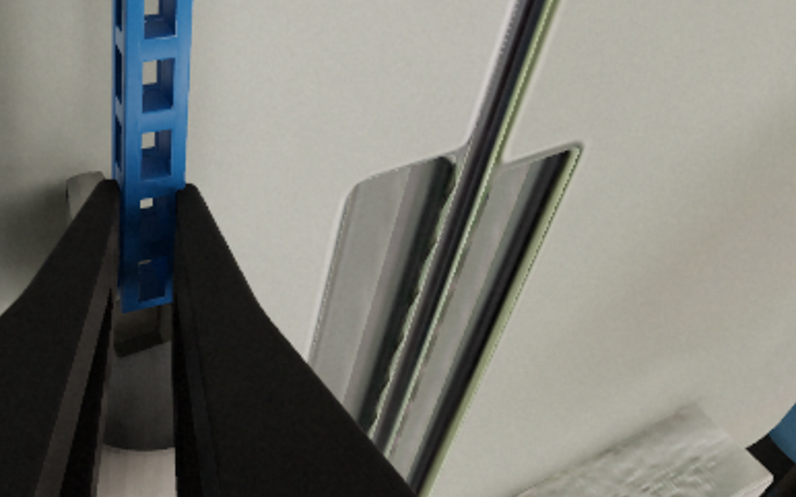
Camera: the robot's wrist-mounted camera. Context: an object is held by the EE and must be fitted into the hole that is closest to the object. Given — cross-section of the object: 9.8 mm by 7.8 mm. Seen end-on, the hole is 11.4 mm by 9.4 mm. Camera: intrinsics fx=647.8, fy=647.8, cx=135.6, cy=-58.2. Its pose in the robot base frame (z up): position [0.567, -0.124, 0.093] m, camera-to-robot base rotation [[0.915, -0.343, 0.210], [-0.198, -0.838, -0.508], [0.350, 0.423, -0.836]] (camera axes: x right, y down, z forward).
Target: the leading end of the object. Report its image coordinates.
(144, 289)
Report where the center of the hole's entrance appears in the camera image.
(141, 320)
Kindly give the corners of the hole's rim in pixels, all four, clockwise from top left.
(99, 305), (162, 286), (184, 336), (117, 359)
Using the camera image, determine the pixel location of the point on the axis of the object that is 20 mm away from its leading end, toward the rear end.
(147, 189)
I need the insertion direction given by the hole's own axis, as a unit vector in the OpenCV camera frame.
[-0.04, 0.90, 0.44]
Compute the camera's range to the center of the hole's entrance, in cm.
12.4 cm
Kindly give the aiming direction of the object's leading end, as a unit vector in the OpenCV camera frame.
[-0.01, 0.95, 0.32]
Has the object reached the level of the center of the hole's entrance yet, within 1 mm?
no
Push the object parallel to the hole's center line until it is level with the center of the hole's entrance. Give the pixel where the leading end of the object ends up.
(143, 305)
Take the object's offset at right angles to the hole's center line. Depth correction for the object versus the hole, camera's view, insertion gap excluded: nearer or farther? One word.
nearer
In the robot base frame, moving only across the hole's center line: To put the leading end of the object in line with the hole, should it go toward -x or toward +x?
-x
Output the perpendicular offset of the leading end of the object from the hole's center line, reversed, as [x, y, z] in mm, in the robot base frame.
[-1.3, 0.3, 2.4]
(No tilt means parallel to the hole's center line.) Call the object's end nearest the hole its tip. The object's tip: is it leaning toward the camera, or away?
toward
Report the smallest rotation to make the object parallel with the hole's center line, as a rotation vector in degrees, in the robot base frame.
[7, -2, 1]
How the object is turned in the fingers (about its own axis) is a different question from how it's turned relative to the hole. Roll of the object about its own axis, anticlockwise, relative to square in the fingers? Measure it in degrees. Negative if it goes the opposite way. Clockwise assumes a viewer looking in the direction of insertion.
19
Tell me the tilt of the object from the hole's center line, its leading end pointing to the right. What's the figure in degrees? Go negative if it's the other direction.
2
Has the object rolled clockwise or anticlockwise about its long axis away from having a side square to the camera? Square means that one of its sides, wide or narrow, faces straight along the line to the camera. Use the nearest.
anticlockwise
